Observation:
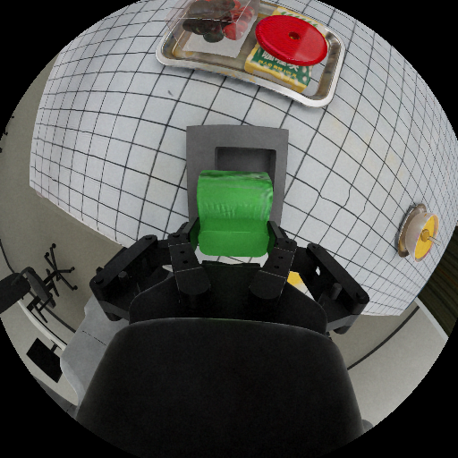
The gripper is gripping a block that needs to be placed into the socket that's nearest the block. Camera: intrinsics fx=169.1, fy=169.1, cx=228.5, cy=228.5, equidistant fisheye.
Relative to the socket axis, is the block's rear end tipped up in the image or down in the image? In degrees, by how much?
Down, 13°
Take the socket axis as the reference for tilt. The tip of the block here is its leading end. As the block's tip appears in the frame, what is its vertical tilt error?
Tip tilted up
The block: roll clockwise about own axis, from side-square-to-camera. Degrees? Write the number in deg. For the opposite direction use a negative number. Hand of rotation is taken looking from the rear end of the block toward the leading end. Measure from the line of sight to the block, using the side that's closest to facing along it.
0
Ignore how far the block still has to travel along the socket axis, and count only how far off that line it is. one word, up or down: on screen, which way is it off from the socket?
down
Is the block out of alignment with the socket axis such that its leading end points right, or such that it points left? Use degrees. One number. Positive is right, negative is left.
0
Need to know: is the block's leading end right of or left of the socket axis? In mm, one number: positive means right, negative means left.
-12.5
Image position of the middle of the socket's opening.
[244, 177]
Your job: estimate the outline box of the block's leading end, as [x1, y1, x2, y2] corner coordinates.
[201, 169, 267, 224]
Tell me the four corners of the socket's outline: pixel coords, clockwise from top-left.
[214, 146], [276, 149], [272, 207], [214, 204]
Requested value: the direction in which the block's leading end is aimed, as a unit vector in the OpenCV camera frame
[0.04, -0.60, 0.80]
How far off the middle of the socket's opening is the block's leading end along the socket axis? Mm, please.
Unclear from nearly end-on: probably 11 to 31 mm. A side view would settle it.
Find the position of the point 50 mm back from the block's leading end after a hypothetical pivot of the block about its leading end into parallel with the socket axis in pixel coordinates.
[232, 213]
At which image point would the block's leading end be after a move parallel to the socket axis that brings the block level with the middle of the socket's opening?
[233, 195]
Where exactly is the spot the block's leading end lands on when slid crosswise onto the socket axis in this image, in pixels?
[245, 179]
